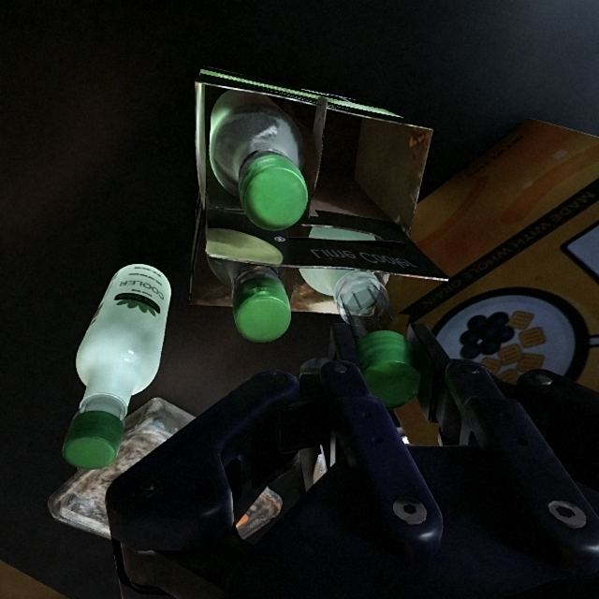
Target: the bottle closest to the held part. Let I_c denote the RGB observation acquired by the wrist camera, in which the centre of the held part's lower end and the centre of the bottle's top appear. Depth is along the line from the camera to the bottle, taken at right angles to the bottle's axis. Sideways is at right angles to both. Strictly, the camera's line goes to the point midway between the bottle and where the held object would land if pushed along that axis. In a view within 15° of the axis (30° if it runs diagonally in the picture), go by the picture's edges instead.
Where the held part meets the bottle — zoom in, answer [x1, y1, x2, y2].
[290, 260, 450, 420]
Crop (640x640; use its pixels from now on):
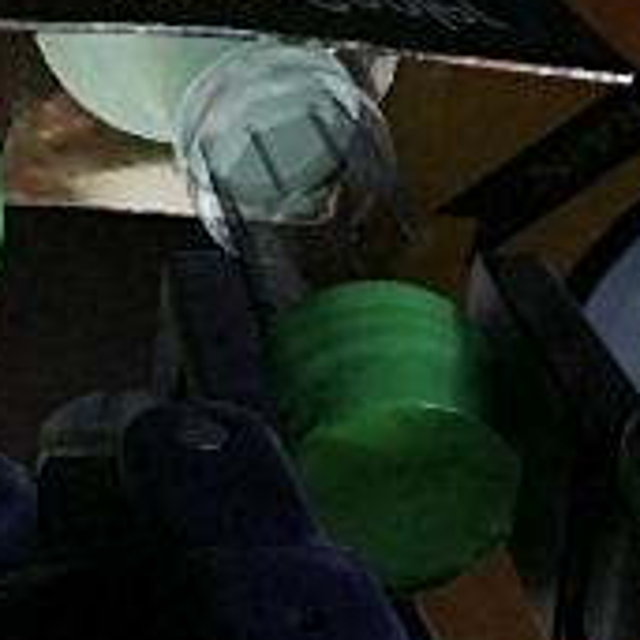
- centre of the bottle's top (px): (331, 243)
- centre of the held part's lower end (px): (358, 379)
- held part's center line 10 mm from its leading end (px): (376, 451)
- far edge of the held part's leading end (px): (404, 465)
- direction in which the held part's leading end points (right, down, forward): [-0.01, -0.55, 0.83]
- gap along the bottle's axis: 31 mm
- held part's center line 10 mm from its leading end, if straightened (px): (392, 446)
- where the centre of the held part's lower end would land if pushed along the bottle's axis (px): (272, 211)
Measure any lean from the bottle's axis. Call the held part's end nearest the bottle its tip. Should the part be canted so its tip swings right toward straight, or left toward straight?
Left
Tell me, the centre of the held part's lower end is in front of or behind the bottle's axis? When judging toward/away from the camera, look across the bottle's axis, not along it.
in front
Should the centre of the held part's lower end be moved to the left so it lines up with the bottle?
no
